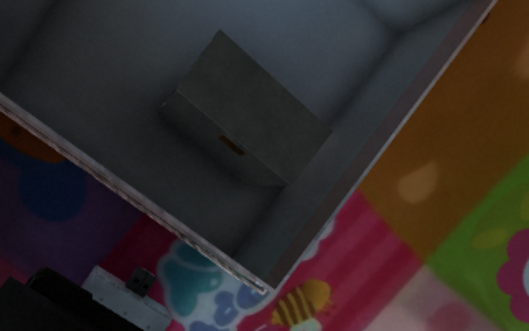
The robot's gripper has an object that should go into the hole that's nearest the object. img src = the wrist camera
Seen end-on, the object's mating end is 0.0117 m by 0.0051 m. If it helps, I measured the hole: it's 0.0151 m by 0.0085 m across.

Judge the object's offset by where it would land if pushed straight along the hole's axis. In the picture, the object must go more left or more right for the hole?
More left

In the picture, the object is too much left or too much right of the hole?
Too much right

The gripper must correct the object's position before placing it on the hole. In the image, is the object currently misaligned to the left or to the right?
To the right
